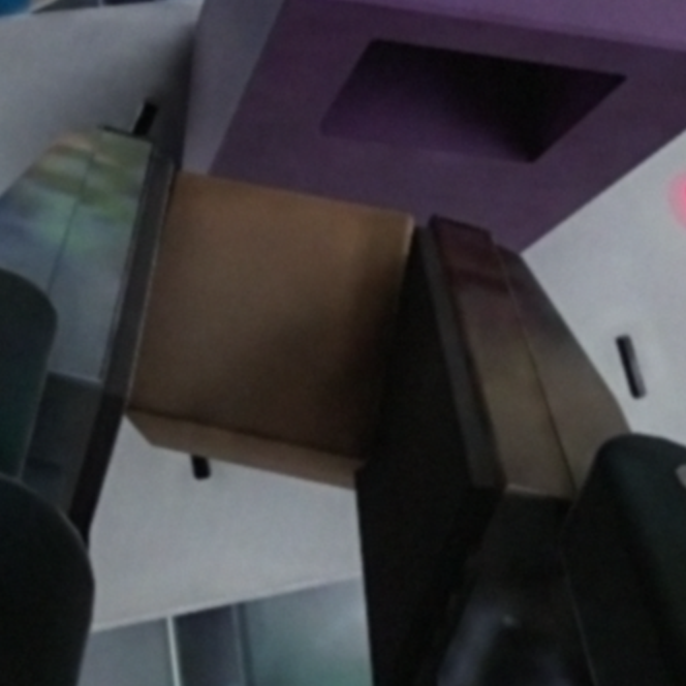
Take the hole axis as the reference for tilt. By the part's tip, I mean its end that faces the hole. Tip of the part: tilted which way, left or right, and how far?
9° to the right
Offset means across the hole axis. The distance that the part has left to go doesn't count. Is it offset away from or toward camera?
Away
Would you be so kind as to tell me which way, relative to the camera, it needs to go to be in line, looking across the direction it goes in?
Toward the camera
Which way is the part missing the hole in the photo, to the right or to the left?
It's missing it to the left.
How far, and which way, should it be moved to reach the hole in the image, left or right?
13.4 mm right
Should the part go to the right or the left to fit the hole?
It should go to the right.
